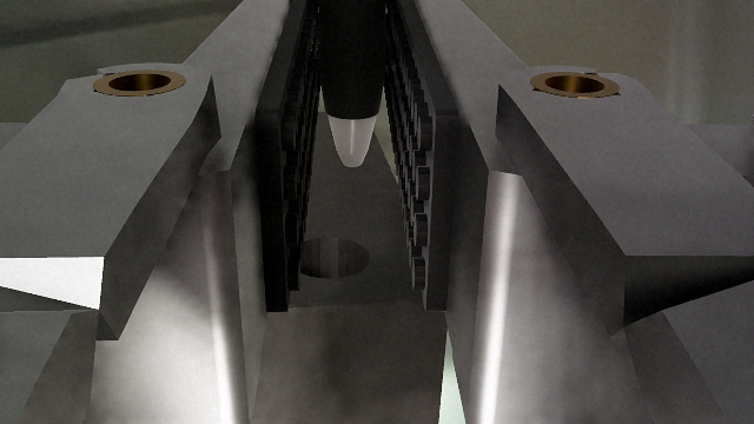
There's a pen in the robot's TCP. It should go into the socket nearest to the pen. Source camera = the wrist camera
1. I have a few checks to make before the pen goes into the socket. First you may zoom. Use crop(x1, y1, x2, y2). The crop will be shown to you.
crop(150, 0, 510, 360)
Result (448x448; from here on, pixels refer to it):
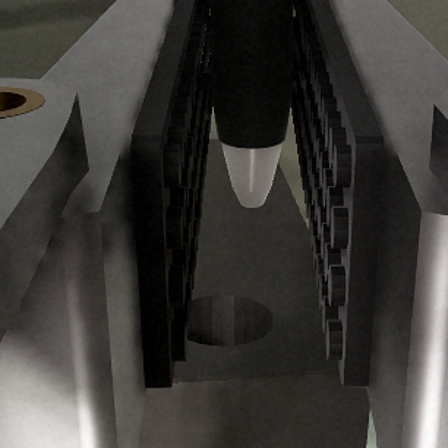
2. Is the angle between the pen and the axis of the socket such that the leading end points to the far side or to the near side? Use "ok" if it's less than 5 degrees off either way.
ok
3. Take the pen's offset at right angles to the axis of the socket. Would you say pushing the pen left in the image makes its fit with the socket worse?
No
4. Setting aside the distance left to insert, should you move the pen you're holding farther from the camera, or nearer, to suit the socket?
Farther
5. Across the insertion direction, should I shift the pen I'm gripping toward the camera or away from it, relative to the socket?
I should shift it away from the camera.
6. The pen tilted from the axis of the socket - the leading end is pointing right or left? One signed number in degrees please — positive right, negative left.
+1.1
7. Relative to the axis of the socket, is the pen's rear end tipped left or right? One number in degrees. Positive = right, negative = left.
-1.1
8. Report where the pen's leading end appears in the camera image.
[251, 204]
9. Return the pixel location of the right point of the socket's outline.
[274, 320]
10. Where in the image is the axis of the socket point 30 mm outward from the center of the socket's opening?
[224, 138]
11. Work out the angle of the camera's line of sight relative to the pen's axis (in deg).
68.1 degrees
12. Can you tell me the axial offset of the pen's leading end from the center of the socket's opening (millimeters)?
21 mm
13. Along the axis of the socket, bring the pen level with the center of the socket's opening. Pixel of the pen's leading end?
[249, 328]
